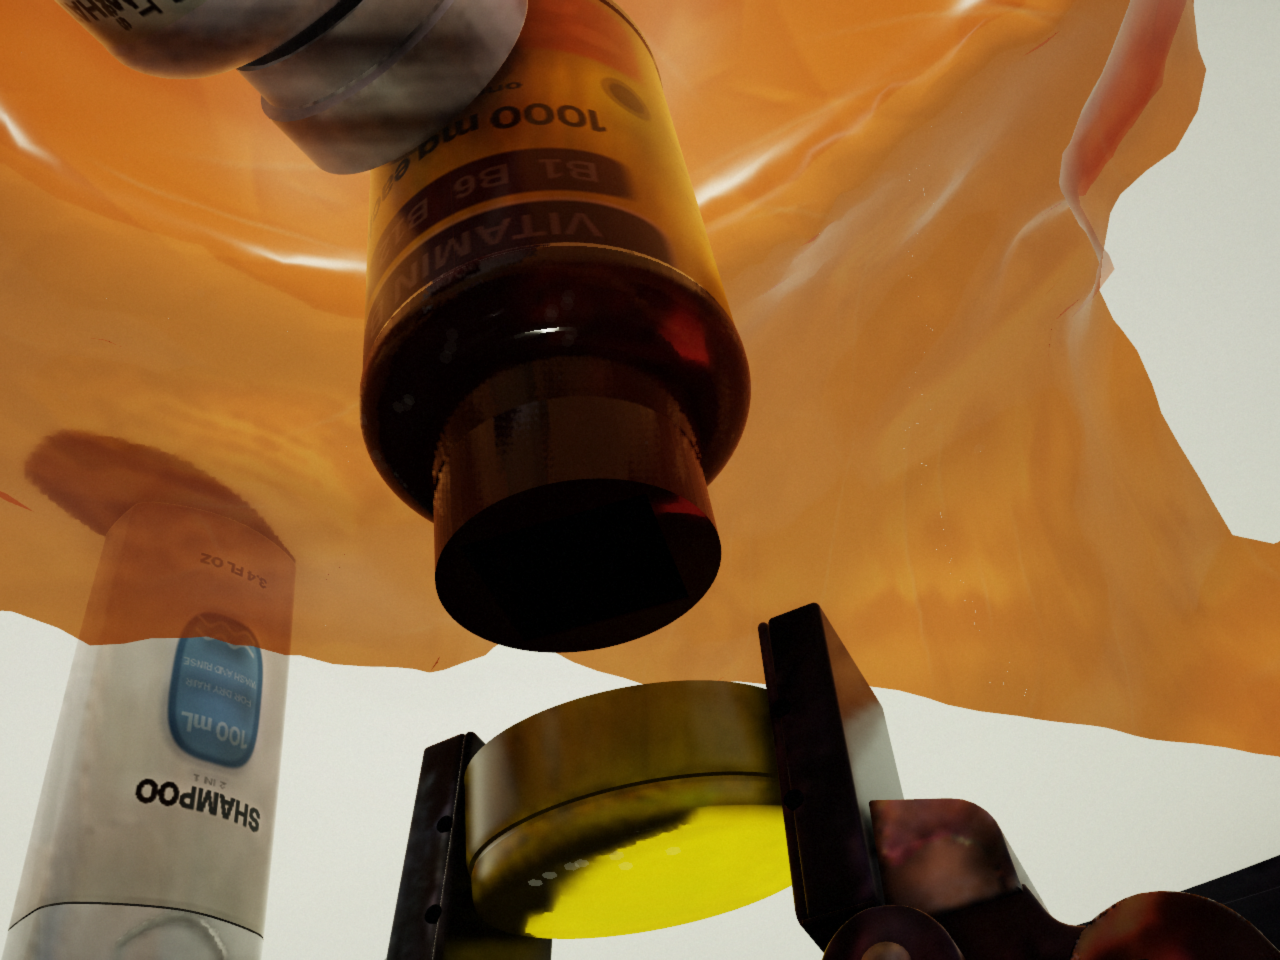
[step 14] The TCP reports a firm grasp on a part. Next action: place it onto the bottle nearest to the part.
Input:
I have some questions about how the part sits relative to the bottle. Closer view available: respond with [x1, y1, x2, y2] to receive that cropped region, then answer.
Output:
[260, 230, 990, 960]
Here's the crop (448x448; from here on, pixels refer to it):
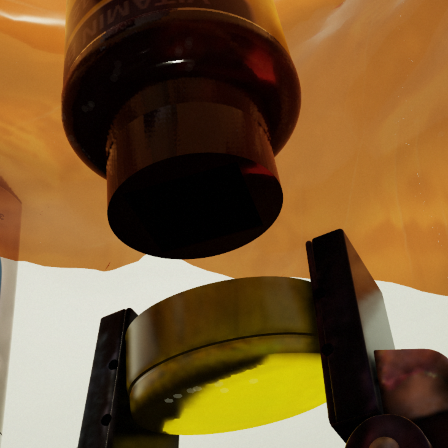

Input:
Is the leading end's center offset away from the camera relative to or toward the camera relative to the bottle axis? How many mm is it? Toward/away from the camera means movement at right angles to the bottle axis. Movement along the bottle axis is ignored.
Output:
17.3 mm away

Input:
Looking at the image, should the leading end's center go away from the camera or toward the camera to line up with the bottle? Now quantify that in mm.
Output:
17.3 mm toward

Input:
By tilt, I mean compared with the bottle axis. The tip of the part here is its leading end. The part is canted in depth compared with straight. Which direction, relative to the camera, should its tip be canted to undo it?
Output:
Away from the camera

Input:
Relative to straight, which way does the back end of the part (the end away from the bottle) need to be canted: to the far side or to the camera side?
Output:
Camera side

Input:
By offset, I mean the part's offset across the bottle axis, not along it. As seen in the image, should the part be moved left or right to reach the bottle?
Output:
Left

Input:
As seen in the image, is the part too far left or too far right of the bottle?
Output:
Too far right

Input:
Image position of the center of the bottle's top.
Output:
(196, 211)

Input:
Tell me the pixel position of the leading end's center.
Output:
(230, 325)

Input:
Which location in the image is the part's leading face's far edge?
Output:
(234, 359)

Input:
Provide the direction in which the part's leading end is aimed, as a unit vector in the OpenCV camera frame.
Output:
[-0.17, -0.79, 0.58]

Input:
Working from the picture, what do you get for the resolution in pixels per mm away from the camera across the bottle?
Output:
3.2

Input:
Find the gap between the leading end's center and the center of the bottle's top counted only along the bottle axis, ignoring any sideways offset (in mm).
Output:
14.9

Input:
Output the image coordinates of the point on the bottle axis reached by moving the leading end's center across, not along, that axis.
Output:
(205, 281)

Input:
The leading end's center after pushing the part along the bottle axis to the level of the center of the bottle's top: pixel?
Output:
(220, 258)

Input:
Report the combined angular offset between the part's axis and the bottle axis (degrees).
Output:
5
